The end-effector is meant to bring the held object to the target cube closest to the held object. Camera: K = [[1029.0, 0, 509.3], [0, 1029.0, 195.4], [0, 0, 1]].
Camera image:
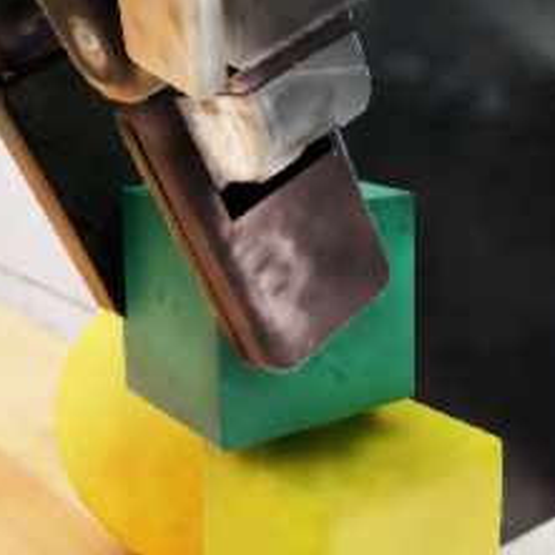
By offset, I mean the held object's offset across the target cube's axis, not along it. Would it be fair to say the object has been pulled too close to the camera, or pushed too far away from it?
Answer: pushed

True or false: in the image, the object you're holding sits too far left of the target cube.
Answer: True

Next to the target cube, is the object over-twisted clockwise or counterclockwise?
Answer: clockwise

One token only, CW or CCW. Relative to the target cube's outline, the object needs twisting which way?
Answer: CCW

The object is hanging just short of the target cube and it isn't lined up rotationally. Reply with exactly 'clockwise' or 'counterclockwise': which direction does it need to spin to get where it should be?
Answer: counterclockwise
